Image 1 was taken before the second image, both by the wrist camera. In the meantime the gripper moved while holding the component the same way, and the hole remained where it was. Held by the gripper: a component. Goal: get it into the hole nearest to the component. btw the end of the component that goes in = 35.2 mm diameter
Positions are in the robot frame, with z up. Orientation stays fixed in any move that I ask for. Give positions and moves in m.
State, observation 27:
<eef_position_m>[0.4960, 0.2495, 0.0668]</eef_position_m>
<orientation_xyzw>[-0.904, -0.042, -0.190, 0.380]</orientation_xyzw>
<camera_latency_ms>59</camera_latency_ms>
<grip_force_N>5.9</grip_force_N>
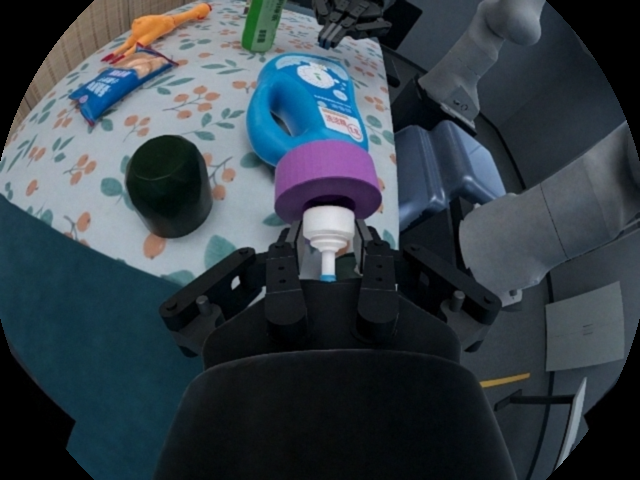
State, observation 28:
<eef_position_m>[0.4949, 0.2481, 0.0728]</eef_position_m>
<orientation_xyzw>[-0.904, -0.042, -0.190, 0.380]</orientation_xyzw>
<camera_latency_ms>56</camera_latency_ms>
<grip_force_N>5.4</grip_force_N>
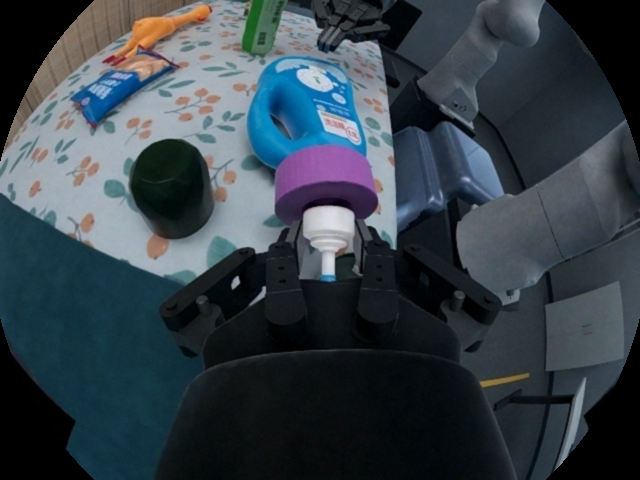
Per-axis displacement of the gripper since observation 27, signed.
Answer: [-0.0011, -0.0014, 0.0060]
